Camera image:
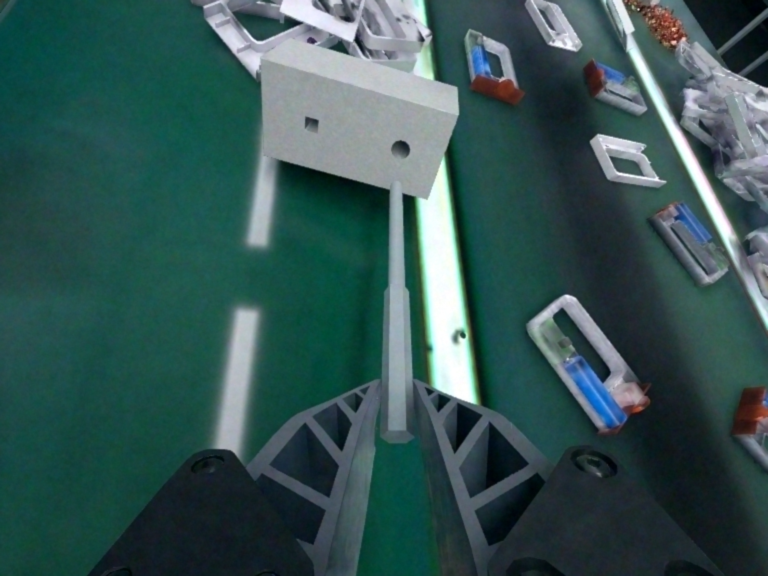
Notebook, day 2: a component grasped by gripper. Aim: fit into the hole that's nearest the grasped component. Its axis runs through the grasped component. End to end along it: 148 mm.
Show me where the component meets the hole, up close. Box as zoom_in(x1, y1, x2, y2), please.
zoom_in(330, 120, 450, 240)
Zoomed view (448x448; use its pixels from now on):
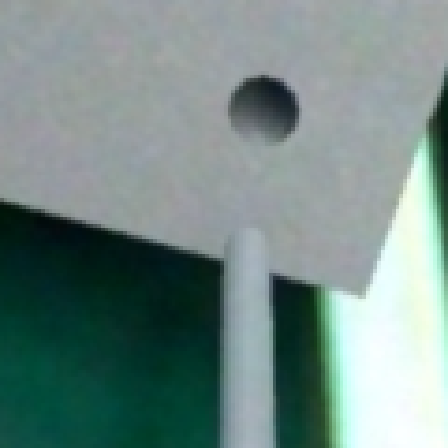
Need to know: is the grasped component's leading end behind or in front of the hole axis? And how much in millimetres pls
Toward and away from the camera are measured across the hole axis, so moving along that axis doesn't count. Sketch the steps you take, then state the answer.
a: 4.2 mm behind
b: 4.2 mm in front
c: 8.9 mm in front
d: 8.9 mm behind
Leading end at (246, 247), hole at (263, 111)
Gap along the axis ≈ 29.4 mm
Pushed straight in, it lands at (263, 163)
Its miss has a component of 50.3 px away from the viewer
Scale that way ≈ 5.65 px/mm
Offset = 50.3 / 5.65 = 8.9 mm
So: d
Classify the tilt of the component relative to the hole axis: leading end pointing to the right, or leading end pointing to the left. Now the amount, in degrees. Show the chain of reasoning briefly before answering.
Leading end at (246, 247)
30 mm back along its center line: (246, 350)
If it were straight, that would be at (223, 352)
The difference has a component of 21.7 px to the right
At about 7.04 px/mm, that's 21.7 / 7.04 = 3.1 mm
Its back end leans asin(3.1 / 30) = 6° that way, so its leading end points to the left
So: 6° left
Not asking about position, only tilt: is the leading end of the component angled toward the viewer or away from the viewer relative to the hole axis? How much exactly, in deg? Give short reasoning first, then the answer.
Leading end at (246, 247)
30 mm back along its center line: (246, 350)
If it were straight, that would be at (223, 352)
The difference has a component of 7.0 px toward the viewer
At about 6.0 px/mm, that's 7.0 / 6.0 = 1.2 mm
Its back end leans asin(1.2 / 30) = 2° that way, so its leading end points away from the viewer
So: 2° away
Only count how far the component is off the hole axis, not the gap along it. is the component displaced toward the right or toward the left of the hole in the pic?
toward the right
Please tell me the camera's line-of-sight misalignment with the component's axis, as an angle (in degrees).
28
